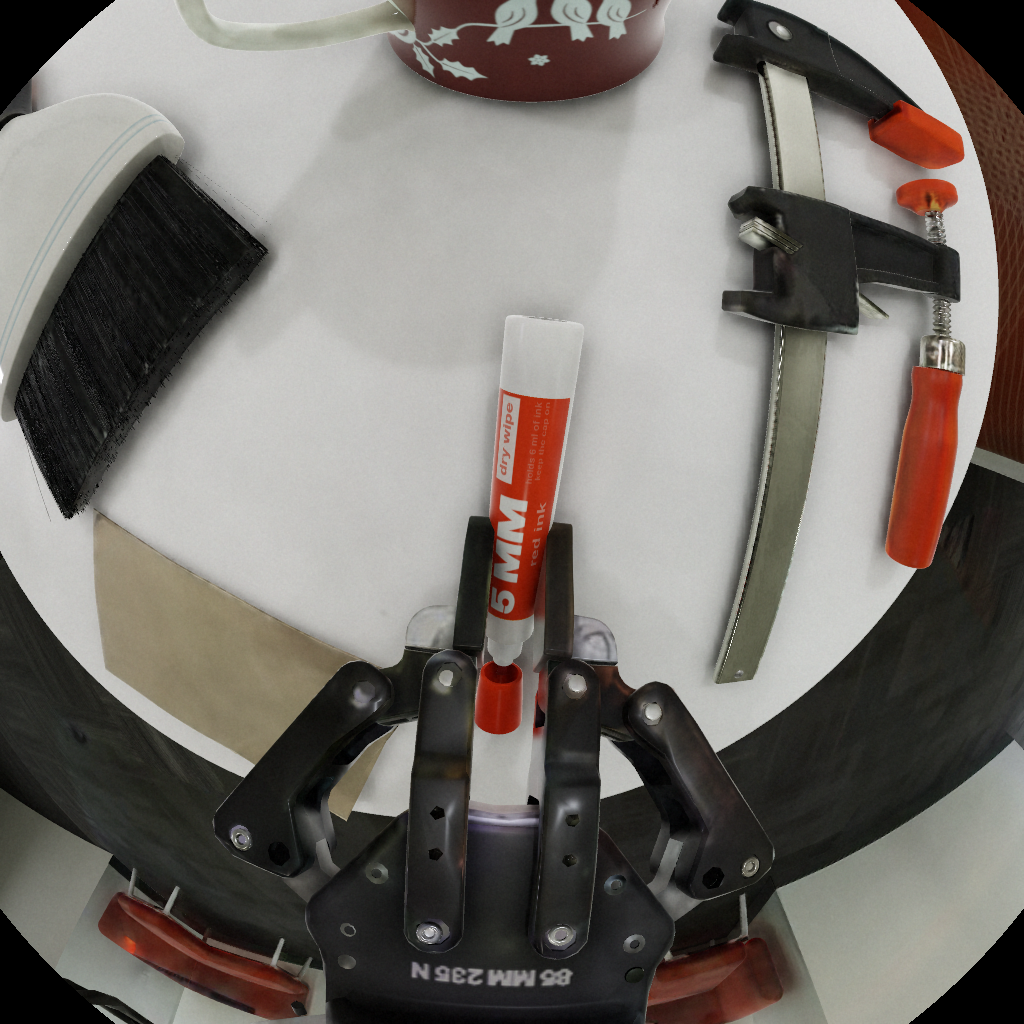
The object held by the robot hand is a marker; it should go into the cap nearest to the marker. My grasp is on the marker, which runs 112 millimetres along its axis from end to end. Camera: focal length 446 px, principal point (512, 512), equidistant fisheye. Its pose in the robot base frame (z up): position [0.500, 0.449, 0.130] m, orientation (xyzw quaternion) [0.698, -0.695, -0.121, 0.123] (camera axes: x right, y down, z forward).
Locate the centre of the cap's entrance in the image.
(501, 672)
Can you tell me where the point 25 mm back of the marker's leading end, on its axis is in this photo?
(508, 618)
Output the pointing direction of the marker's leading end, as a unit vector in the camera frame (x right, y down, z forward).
[-0.10, 0.88, 0.46]
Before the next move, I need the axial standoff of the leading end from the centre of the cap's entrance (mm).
1.7
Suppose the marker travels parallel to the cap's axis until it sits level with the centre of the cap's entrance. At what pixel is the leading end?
(501, 675)
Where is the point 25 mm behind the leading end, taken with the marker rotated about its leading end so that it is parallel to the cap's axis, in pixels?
(506, 611)
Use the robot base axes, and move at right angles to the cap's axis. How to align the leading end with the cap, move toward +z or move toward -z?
-z
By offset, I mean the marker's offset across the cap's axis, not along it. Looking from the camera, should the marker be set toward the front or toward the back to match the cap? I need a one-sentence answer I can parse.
It should be set toward the back.
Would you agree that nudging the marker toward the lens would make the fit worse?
Yes
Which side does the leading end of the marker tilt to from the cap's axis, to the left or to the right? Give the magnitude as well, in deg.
2° left
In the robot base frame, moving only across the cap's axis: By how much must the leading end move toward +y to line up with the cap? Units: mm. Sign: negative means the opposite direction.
0.0
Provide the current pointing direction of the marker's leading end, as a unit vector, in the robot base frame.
[-0.99, 0.10, -0.13]
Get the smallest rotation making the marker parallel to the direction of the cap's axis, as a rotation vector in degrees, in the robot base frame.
[1, 8, 1]
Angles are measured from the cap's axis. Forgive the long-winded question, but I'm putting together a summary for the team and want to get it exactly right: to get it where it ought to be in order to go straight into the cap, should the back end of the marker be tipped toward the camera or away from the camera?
Away
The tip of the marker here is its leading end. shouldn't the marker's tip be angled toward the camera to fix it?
yes
